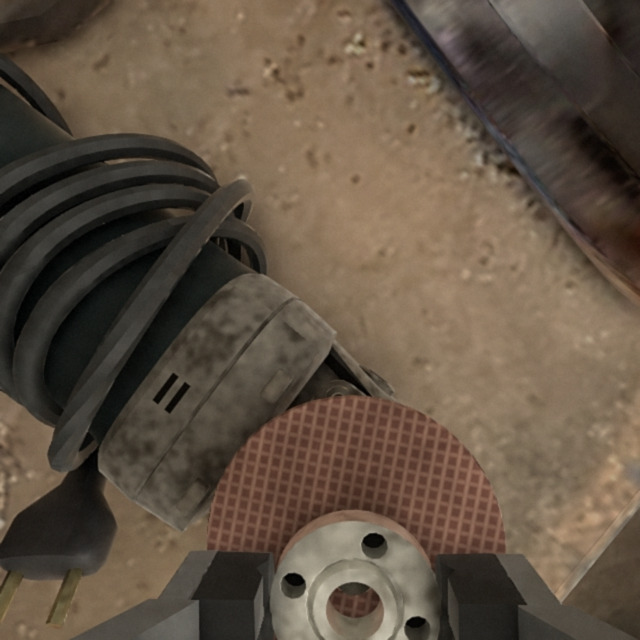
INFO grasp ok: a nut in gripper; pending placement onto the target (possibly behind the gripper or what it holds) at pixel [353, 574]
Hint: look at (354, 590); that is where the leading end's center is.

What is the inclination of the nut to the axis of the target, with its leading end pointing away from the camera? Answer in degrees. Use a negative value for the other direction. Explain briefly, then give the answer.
If it were straight, the nut would be seen about 30° from end-on
It's seen about 30° from end-on
Its rear end leans 30 - 30 = 0°
Answer: 0

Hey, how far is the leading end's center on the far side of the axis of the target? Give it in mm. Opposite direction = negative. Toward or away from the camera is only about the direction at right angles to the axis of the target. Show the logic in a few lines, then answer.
Leading end at (354, 590), target at (353, 574)
Gap along the axis ≈ 1.4 mm
Pushed straight on, it lands at (354, 586)
Its miss has a component of 11.6 px away from the camera
Scale that way ≈ 5.37 px/mm
Offset = 11.6 / 5.37 = 2.2 mm
Answer: 2.2

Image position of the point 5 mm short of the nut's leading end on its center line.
(354, 607)

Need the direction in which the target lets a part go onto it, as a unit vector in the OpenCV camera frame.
[0.07, 0.02, 1.00]

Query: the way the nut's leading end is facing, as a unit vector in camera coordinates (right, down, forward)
[0.06, 0.01, 1.00]

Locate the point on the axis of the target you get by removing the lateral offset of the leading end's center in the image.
(353, 578)
